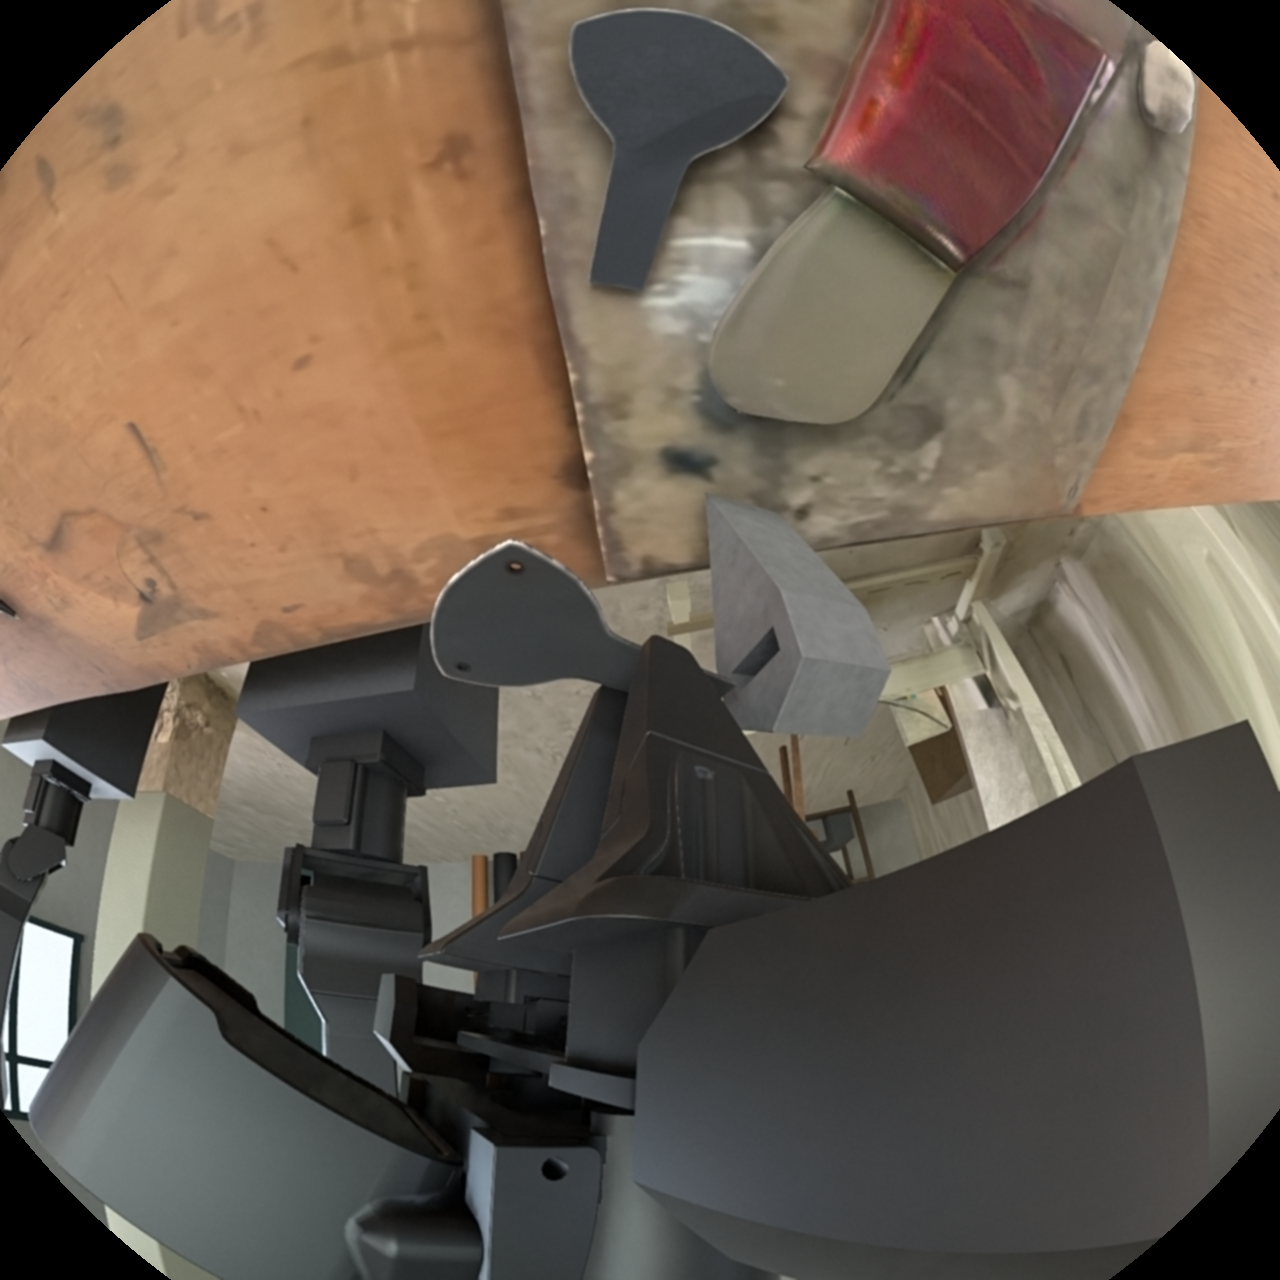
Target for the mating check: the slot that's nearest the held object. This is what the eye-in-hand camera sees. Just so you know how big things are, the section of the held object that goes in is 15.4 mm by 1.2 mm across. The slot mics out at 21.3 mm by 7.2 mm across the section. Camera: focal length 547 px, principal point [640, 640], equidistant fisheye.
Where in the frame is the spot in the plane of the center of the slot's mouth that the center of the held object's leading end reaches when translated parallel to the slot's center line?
[736, 699]
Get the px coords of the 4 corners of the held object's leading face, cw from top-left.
[703, 708], [737, 681], [737, 685], [704, 712]
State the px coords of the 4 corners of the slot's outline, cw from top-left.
[773, 625], [780, 649], [736, 696], [730, 673]
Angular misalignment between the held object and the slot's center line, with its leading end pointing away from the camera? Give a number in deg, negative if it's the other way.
+4
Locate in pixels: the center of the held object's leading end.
[720, 697]
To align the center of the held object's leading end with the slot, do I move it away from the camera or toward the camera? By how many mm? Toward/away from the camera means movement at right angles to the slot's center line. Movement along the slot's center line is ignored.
Toward, 6.1 mm
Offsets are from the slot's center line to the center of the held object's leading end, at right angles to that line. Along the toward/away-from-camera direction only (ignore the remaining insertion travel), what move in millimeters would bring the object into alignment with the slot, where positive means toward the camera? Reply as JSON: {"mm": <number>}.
{"mm": 6.1}
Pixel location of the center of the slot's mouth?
[754, 662]
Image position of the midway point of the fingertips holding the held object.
[641, 672]
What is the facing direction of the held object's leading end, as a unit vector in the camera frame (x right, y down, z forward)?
[0.87, 0.30, 0.40]
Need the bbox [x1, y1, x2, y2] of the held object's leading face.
[703, 681, 737, 712]
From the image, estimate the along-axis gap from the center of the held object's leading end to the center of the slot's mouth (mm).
5.0 mm
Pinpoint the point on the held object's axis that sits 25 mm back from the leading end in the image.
[635, 670]
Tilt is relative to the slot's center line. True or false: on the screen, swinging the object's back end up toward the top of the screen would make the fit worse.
True
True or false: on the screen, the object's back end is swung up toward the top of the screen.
True
